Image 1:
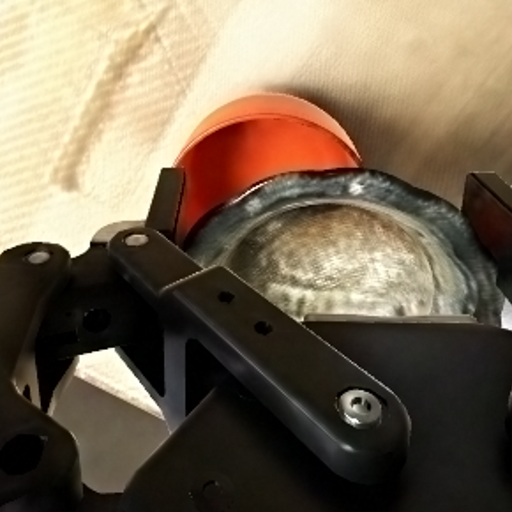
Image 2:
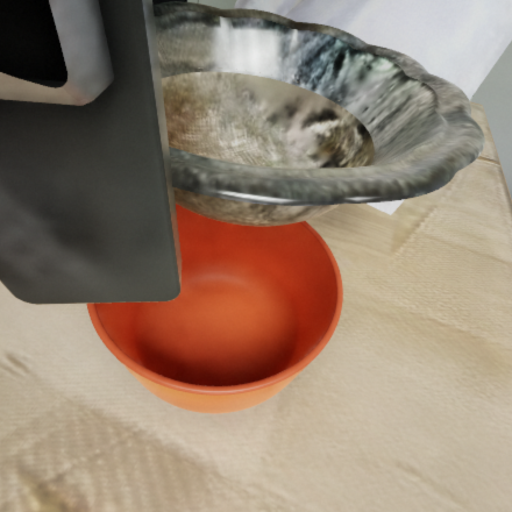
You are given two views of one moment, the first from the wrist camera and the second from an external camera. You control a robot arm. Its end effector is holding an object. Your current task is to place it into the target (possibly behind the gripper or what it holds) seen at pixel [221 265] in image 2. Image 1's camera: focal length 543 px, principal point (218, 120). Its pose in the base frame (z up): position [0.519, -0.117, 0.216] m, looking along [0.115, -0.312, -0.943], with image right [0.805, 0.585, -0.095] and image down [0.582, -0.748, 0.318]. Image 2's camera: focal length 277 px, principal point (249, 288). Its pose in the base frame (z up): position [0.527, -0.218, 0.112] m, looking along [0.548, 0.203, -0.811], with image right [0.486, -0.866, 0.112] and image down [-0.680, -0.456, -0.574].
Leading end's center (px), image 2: (245, 181)
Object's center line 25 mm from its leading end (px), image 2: (258, 80)
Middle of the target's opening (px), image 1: (267, 215)
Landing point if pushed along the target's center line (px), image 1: (317, 237)
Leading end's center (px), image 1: (321, 264)
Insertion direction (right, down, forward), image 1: [0.10, -0.32, 0.94]
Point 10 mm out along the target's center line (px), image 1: (266, 230)
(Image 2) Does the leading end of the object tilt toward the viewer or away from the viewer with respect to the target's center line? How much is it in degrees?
Toward, 0.5°
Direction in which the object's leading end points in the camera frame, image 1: [0.09, -0.32, 0.94]
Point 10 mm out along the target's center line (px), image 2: (222, 241)
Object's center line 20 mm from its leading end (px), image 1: (327, 304)
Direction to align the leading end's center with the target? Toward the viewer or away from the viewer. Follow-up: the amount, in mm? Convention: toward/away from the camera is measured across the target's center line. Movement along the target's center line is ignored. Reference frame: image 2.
Toward, 18.5 mm
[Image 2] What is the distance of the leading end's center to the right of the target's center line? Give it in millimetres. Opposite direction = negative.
+4.9
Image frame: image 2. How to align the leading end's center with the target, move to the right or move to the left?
Left
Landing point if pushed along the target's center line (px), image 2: (240, 224)
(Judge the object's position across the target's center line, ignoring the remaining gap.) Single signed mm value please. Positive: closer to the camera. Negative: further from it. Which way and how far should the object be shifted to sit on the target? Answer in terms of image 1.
9.3
